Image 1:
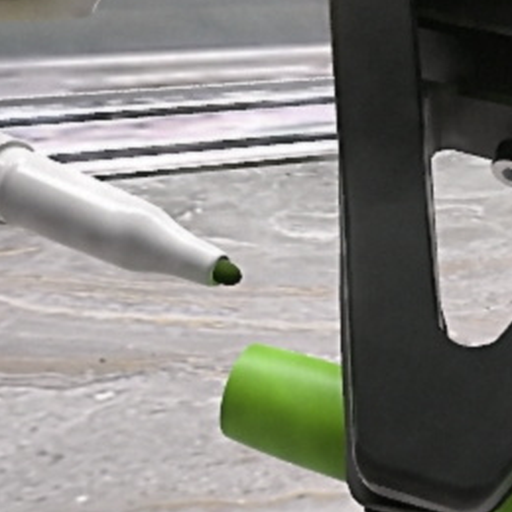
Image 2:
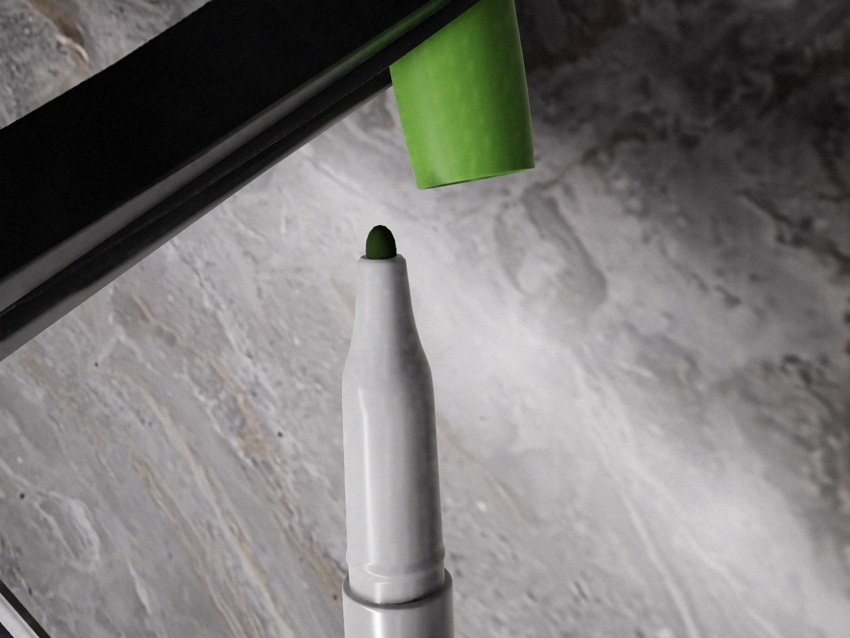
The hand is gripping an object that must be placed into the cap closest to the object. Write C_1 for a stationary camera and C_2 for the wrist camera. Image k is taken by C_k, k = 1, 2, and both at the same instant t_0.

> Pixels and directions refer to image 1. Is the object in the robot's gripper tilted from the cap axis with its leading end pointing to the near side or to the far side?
near side
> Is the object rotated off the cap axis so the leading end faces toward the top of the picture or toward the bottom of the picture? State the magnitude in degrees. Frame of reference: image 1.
5.1° down
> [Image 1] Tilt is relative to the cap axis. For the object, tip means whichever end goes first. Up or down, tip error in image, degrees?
Down 5.1°
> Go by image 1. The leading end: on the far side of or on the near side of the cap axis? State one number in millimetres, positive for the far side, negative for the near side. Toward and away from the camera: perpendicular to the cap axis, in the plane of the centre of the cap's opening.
-4
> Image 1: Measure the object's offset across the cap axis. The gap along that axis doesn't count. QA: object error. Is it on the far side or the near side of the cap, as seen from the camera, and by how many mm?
Near side, 4 mm
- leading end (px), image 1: (240, 279)
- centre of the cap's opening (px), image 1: (242, 390)
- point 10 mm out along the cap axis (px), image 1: (160, 363)
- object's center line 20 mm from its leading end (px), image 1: (94, 218)
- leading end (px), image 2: (379, 224)
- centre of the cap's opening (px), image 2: (476, 179)
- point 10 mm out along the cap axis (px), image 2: (495, 287)
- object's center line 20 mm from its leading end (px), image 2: (390, 451)
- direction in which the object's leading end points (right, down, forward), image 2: [-0.04, -0.97, -0.22]
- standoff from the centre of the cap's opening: 2 mm
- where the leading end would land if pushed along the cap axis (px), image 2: (374, 196)
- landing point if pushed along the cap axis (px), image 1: (261, 285)
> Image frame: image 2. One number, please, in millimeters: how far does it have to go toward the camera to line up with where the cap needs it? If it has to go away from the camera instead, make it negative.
-8 mm
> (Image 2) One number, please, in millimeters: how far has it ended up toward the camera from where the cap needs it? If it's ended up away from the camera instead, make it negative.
+8 mm
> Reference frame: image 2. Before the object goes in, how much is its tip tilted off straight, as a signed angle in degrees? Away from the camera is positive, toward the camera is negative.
-6.5°
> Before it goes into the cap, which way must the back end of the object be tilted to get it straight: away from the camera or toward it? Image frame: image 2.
The back end must be tilted 6.5° toward the camera.
